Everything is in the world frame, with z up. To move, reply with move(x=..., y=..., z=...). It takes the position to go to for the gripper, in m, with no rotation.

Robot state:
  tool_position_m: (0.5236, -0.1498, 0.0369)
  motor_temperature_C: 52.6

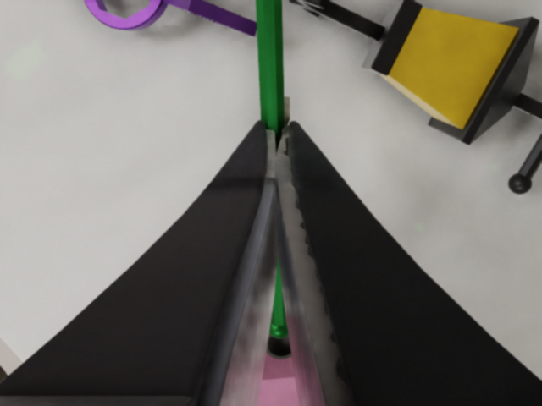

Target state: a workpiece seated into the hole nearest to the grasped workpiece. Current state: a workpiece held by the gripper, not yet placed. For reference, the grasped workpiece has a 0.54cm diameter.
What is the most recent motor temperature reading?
52.6 C
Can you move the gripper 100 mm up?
move(x=0.5236, y=-0.1498, z=0.1369)
